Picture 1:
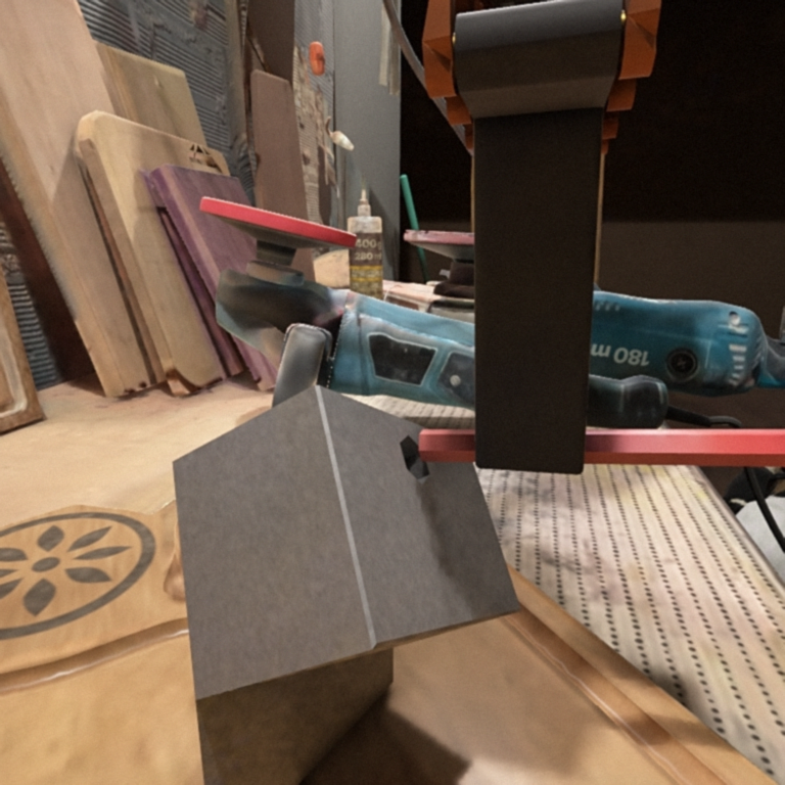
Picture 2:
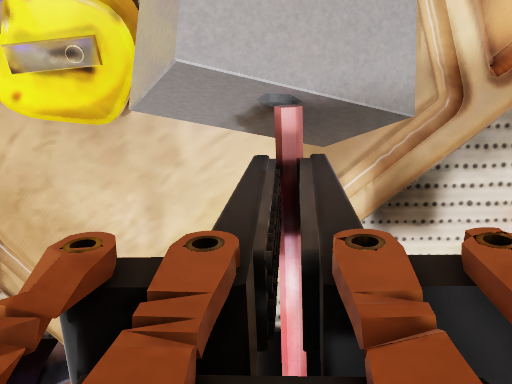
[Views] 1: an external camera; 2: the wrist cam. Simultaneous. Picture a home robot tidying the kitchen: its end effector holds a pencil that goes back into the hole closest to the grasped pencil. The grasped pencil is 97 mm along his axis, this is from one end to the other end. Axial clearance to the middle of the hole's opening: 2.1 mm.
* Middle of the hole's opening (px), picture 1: (415, 459)
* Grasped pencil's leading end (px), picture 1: (422, 445)
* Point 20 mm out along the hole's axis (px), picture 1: (492, 425)
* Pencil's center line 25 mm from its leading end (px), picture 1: (532, 446)
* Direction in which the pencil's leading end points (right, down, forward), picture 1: [-0.96, 0.02, 0.27]
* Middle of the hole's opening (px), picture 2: (279, 100)
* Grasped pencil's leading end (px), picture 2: (288, 106)
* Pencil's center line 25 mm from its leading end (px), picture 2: (290, 195)
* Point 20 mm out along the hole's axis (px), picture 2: (275, 171)
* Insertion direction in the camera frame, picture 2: [0.06, -0.99, 0.16]
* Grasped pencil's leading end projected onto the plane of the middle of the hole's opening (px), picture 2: (288, 98)
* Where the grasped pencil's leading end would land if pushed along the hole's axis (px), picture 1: (414, 448)
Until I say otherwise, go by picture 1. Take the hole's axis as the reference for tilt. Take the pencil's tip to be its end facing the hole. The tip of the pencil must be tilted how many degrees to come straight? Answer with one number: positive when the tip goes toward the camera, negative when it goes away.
-9°
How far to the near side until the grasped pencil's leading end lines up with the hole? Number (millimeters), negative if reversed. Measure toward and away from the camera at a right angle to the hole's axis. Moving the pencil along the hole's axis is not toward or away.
+2
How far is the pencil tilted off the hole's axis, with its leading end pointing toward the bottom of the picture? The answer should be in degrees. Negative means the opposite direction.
-23
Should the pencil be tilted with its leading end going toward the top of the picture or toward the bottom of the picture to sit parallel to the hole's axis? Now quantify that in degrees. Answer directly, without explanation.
23° down
